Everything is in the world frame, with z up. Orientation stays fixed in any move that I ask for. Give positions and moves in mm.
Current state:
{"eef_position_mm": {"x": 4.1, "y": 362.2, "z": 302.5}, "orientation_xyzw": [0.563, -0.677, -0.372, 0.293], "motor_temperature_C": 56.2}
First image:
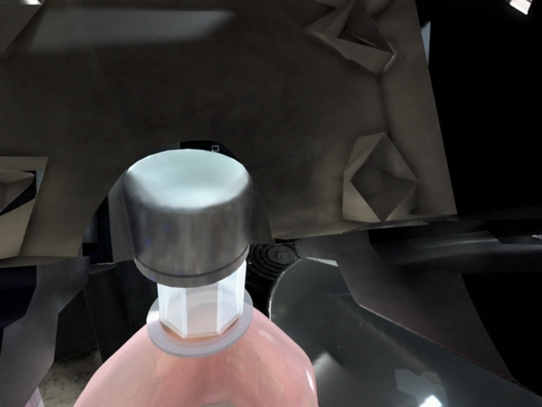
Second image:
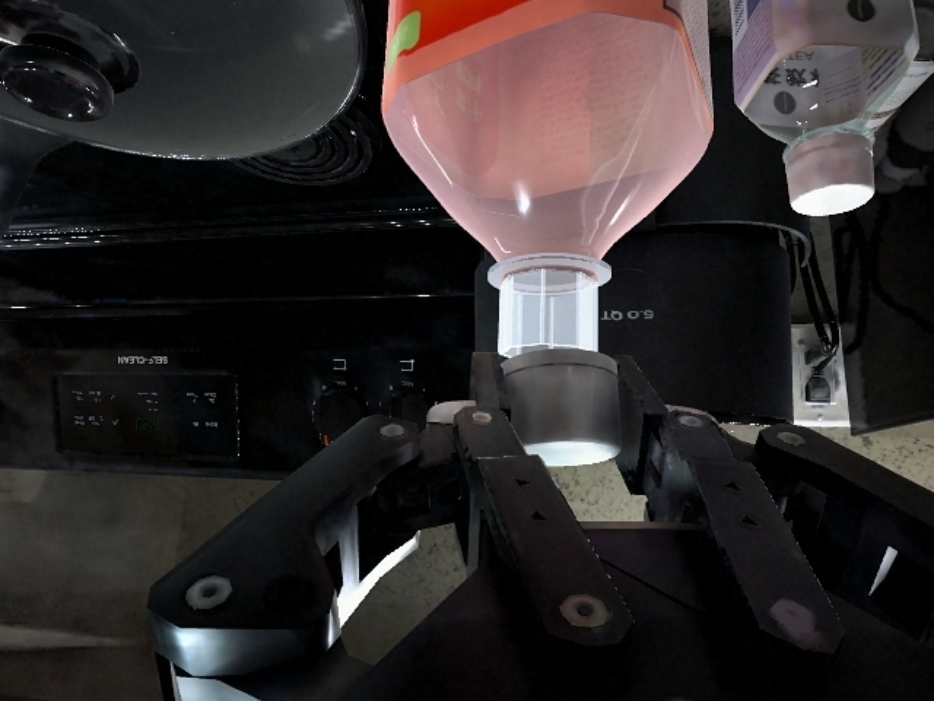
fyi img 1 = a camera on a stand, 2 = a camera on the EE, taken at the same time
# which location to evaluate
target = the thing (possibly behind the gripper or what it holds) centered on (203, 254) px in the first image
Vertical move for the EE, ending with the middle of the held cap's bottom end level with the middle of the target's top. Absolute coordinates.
{"x": 4.1, "y": 362.2, "z": 298.6}
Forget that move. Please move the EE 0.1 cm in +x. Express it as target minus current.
{"x": 1.0, "y": 0.0, "z": 0.0}
